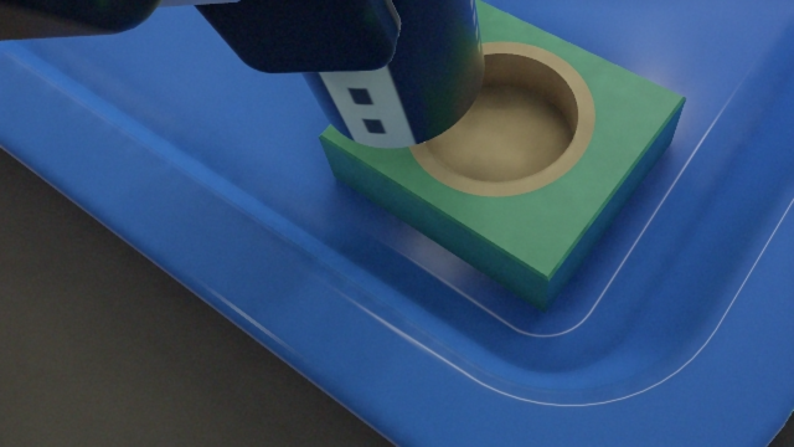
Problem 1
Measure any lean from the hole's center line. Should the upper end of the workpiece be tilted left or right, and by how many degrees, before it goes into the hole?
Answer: Right, 4 degrees
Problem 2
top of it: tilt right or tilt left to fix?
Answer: right
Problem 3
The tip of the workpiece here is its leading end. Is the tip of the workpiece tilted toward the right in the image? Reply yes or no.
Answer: yes
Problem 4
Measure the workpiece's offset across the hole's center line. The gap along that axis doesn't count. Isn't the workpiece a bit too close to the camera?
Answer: Yes
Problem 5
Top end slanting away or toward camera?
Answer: toward
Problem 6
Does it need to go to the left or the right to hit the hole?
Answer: right
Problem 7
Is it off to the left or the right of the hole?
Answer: left
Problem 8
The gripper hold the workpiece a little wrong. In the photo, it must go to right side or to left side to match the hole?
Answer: Right side
